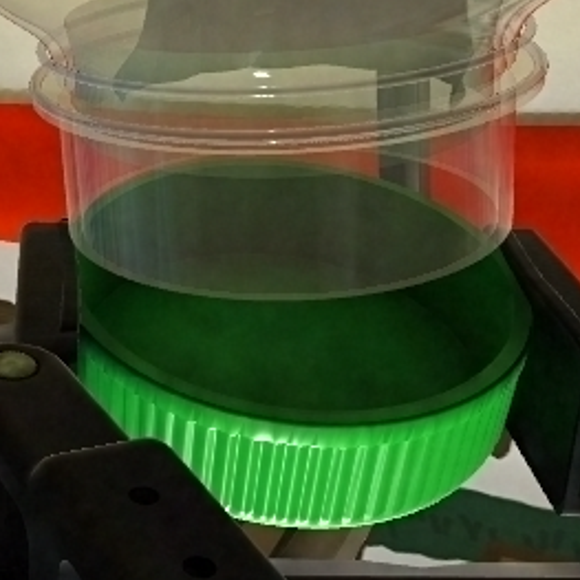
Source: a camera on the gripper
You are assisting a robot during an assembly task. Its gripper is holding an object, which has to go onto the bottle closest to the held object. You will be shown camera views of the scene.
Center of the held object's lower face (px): (288, 268)
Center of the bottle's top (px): (282, 211)
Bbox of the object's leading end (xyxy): [57, 157, 533, 424]
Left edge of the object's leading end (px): (58, 247)
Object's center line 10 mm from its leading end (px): (280, 331)
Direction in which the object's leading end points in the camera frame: [0.01, -0.88, -0.48]
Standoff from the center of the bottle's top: 11.9 mm
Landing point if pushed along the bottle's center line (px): (285, 181)
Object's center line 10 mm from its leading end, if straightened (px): (291, 339)
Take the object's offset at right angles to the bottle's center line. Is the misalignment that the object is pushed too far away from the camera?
Yes
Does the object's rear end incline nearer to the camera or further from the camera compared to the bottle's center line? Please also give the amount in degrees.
10 degrees further
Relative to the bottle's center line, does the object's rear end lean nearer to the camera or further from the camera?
Further
